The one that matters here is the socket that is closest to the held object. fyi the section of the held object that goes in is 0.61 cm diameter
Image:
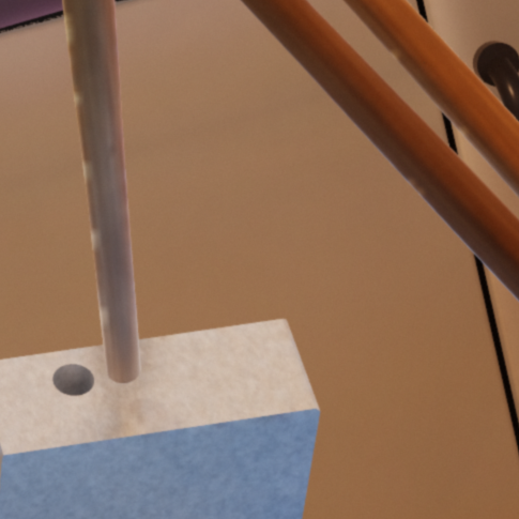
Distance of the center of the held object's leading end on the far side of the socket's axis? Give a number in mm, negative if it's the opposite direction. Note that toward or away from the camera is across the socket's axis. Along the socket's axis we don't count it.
-1
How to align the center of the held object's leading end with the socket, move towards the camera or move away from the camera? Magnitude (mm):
1 mm away
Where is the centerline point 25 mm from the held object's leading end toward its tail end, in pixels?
(115, 284)
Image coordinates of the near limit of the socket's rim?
(71, 395)
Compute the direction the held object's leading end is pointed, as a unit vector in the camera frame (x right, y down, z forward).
[0.06, 0.57, 0.82]
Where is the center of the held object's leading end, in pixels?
(123, 373)
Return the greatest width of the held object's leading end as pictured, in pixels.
35
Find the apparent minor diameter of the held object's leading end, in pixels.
28
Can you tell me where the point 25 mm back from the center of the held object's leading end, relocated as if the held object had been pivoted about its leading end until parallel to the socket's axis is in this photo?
(135, 271)
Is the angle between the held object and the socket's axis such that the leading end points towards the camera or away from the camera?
Away
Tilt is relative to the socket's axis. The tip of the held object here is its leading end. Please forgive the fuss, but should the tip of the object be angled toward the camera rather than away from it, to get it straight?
Yes
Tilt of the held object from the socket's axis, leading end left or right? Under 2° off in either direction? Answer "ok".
Right
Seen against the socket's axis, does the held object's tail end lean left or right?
Left
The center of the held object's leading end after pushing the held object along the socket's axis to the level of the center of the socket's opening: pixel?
(121, 390)
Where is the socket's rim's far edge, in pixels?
(75, 364)
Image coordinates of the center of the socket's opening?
(73, 379)
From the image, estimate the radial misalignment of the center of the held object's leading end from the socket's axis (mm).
8
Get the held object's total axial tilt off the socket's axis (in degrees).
10
